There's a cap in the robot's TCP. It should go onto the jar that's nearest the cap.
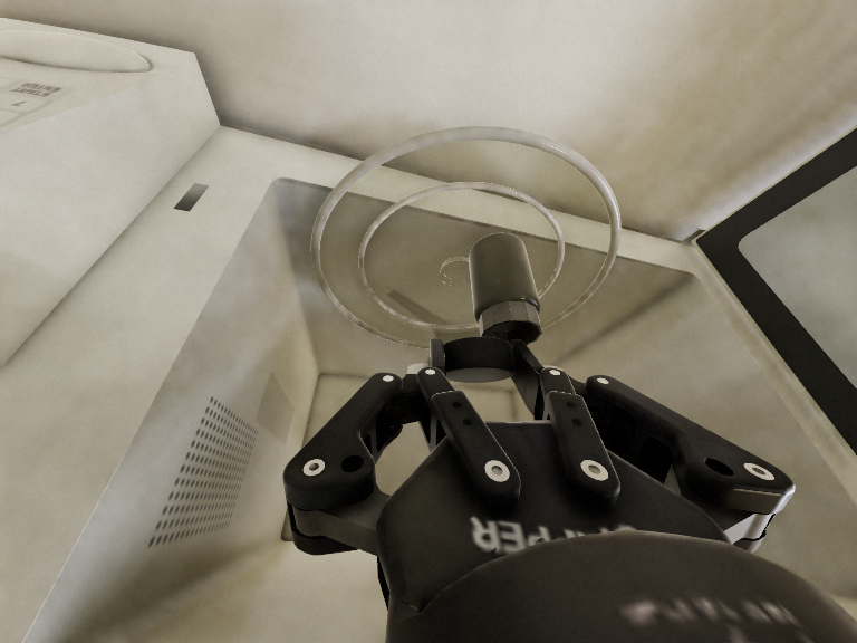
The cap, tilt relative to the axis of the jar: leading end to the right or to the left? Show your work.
Leading end at (475, 348)
10 mm back along its center line: (476, 364)
If it were straight, that would be at (476, 363)
The difference has a component of 0.9 px to the left
At about 1.72 px/mm, that's 0.9 / 1.72 = 0.5 mm
Its tail end leans asin(0.5 / 10) = 3° that way, so its leading end points to the right
So: right

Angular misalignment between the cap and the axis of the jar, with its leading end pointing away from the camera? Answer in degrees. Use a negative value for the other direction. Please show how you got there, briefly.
Leading end at (475, 348)
10 mm back along its center line: (476, 364)
If it were straight, that would be at (476, 363)
The difference has a component of 1.1 px further from the camera
At about 0.71 px/mm, that's 1.1 / 0.71 = 1.5 mm
Its tail end leans asin(1.5 / 10) = 9° that way, so its leading end points nearer to the camera
So: -9
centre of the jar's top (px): (510, 336)
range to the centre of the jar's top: 17.8 cm
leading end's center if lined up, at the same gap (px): (513, 347)
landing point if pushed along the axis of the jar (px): (474, 336)
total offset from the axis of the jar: 22.7 mm
